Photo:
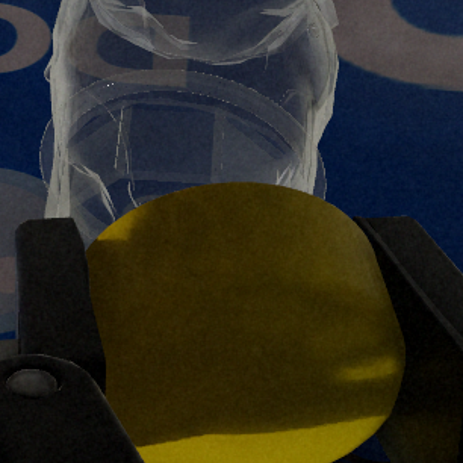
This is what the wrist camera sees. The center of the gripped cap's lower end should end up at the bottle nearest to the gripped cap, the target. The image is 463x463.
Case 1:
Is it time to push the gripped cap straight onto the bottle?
Not yet. Swing the gripped cap's back end 11° to the left and 3° away from the viewer, pivoting on its leading end. Shift the gripped cap 6.9 mm to the left. Then slide it straight on.
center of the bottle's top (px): (165, 258)
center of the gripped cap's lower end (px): (222, 292)
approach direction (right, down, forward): [0.16, -0.69, 0.71]
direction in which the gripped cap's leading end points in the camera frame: [-0.03, -0.65, 0.76]
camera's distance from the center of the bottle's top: 17.2 cm
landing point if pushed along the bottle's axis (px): (224, 257)
